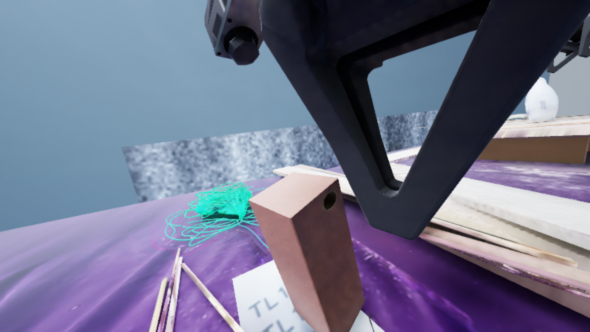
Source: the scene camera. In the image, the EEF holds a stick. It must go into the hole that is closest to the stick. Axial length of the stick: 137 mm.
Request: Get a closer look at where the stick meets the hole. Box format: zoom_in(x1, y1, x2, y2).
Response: zoom_in(290, 90, 470, 270)
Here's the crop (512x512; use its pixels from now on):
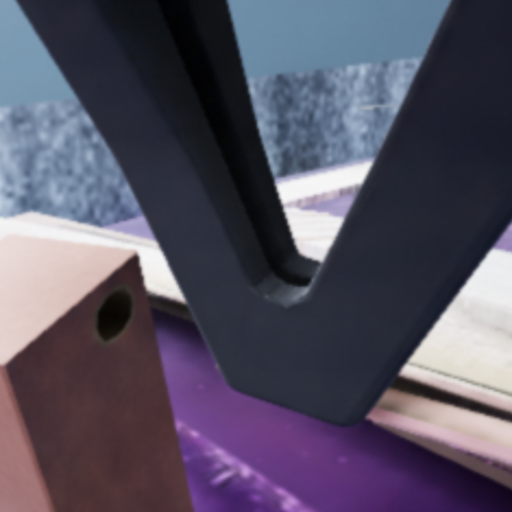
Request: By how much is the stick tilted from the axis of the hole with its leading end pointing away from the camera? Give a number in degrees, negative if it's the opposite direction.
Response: -3
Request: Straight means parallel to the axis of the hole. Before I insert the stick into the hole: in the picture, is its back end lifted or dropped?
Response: Dropped
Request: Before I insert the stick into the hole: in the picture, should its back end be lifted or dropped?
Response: Lifted
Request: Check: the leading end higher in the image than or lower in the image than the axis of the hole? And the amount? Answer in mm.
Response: 1.9 mm lower
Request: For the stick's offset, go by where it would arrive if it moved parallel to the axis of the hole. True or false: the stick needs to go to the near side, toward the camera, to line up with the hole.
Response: True
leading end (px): (223, 355)
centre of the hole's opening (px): (115, 314)
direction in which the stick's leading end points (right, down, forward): [-0.70, -0.10, 0.71]
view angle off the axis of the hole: 55°
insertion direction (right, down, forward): [-0.67, -0.06, 0.74]
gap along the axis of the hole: 17.9 mm
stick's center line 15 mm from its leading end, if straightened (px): (353, 391)
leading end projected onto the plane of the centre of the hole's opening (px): (116, 326)
